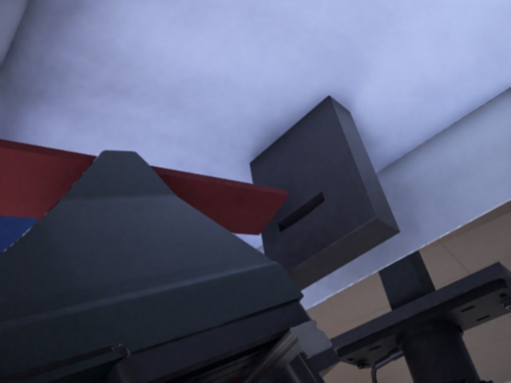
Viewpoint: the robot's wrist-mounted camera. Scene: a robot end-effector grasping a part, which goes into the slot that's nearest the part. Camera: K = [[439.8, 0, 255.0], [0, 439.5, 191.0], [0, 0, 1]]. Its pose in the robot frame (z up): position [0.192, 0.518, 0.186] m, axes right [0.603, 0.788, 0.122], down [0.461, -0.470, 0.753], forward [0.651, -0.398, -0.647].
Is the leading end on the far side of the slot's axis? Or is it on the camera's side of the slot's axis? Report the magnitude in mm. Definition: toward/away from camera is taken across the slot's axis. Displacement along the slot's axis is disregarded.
3.5 mm to the far side

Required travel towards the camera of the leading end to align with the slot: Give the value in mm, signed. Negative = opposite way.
3.5

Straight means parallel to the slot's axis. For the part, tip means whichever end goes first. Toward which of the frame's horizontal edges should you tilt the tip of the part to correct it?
Toward the bottom edge

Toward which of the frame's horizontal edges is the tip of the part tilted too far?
Toward the top edge

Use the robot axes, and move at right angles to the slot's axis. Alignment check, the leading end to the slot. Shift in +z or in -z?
-z

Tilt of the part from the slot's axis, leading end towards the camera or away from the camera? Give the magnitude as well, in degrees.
5° away

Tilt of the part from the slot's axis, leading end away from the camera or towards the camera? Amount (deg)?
5° away

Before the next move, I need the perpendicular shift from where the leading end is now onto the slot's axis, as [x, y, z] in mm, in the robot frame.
[-1.2, 6.9, -1.1]

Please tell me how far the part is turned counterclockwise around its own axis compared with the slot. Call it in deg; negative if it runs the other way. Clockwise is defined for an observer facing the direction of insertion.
10

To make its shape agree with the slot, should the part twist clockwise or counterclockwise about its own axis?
Clockwise

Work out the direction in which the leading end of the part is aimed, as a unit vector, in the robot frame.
[0.93, 0.31, -0.22]
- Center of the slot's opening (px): [300, 213]
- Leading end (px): [272, 213]
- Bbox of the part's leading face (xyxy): [256, 189, 289, 235]
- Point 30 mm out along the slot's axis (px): [255, 189]
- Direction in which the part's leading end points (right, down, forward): [0.77, 0.12, 0.62]
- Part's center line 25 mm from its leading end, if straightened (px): [232, 193]
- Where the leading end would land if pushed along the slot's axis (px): [290, 222]
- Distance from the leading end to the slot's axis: 7.1 mm
